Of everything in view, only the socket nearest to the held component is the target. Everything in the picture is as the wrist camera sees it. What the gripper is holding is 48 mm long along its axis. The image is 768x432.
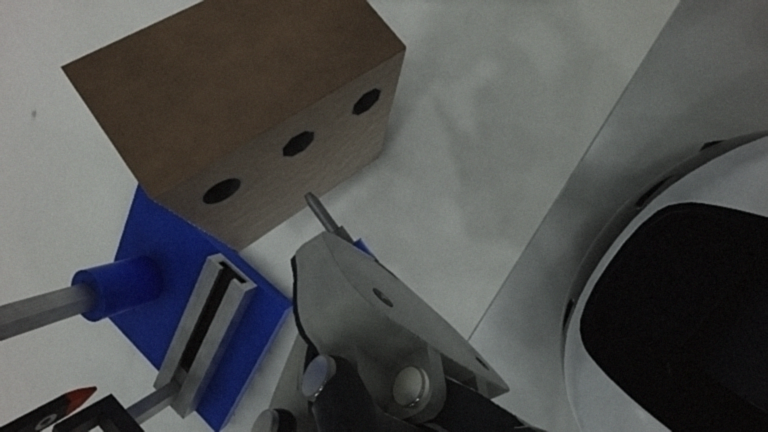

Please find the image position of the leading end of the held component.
(307, 193)

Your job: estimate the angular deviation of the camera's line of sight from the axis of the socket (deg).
65.4 deg

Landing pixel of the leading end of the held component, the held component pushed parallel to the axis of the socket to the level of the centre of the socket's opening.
(277, 153)

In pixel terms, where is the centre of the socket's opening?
(298, 144)

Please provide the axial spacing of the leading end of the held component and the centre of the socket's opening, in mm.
17.3 mm

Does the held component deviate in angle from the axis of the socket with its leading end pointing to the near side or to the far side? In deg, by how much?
Near side, 9.8 deg

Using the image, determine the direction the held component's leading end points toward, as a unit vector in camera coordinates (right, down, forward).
[-0.59, -0.81, -0.03]
